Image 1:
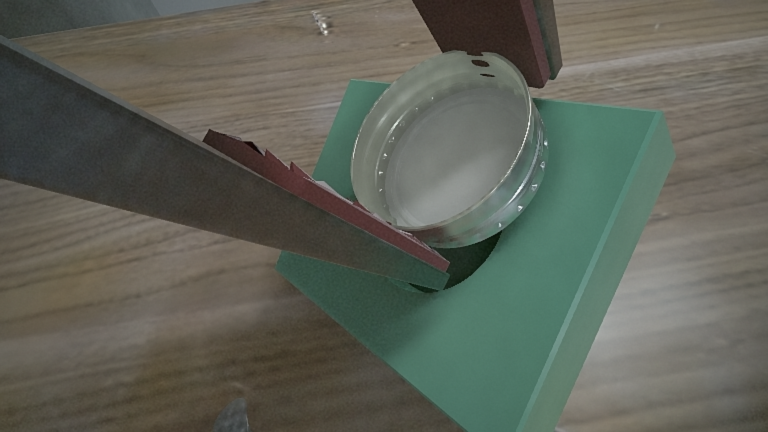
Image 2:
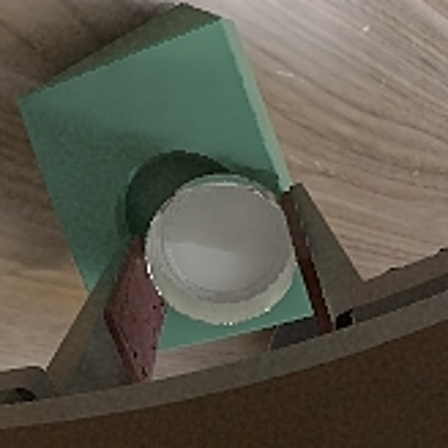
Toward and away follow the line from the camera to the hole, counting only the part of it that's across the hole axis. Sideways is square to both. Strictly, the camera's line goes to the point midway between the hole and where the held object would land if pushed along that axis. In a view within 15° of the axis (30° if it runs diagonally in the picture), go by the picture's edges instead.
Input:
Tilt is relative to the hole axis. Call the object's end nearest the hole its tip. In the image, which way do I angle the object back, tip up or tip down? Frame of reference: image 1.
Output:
Tip up

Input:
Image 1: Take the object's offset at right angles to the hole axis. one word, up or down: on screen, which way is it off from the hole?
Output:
up

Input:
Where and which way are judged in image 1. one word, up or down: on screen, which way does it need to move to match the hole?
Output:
down

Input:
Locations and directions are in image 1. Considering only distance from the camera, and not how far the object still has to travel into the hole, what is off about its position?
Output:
It is too close to the camera
